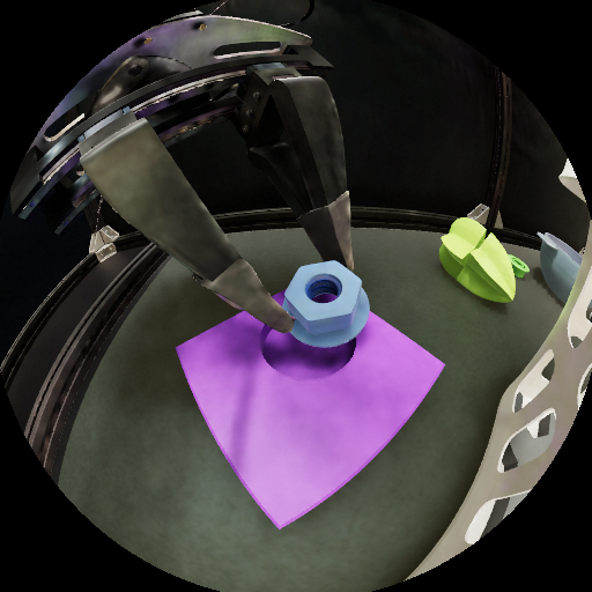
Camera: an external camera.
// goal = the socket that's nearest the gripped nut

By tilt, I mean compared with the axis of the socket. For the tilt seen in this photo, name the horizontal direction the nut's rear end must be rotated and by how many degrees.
Right, 6°
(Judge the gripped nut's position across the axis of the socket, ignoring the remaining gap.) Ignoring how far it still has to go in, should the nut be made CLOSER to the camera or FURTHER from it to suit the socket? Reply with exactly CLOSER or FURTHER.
CLOSER
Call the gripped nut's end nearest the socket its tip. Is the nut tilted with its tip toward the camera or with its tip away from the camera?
It's tilted 13° with its tip away from the camera.
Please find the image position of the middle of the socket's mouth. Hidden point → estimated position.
[307, 335]
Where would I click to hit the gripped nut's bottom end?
[325, 307]
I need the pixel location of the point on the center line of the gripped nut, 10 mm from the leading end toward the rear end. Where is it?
[323, 291]
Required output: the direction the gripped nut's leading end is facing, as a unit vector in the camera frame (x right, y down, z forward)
[0.17, 0.59, 0.79]
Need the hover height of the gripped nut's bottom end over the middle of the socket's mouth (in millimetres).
9.2 mm
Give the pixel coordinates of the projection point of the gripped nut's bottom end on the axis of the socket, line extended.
[307, 320]
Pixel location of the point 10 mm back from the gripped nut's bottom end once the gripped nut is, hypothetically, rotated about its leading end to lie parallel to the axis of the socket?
[326, 287]
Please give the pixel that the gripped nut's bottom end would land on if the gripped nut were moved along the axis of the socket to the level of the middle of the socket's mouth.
[324, 323]
